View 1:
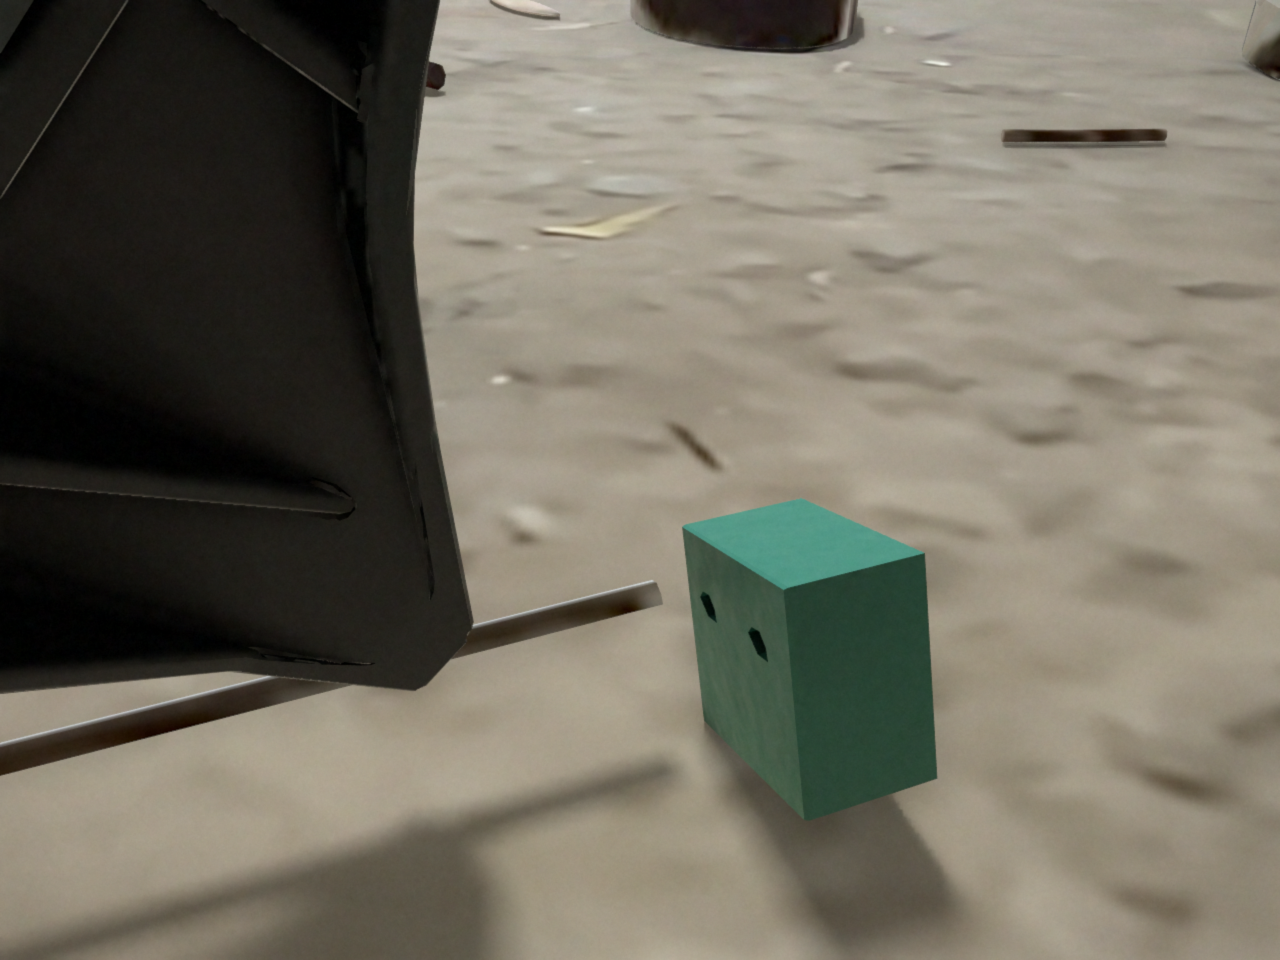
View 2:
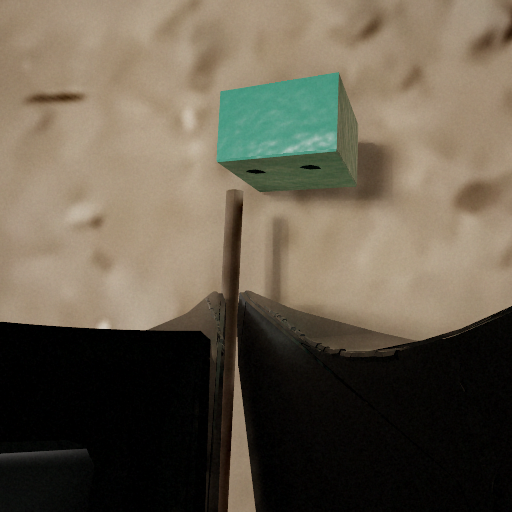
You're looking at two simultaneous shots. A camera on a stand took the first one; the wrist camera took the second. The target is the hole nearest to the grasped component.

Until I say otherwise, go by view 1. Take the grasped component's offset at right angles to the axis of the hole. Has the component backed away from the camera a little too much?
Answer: Yes
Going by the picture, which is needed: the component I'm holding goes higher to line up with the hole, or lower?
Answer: lower
